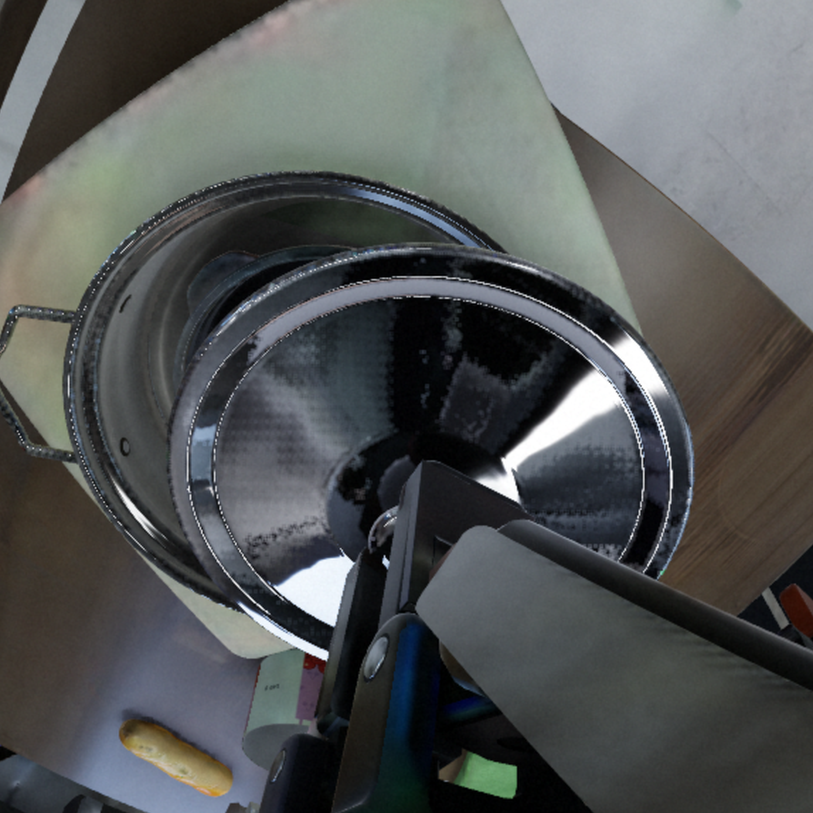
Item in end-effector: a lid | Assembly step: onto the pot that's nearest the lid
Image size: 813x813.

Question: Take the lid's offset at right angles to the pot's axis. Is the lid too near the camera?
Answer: No

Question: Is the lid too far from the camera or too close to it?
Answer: Too far from the camera, by 7.3 mm.

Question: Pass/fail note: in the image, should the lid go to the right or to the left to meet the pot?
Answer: To the left

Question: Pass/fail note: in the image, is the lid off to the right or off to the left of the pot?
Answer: Off to the right

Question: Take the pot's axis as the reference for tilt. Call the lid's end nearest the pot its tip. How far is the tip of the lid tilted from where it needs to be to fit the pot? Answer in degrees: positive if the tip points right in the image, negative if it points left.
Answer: +5°
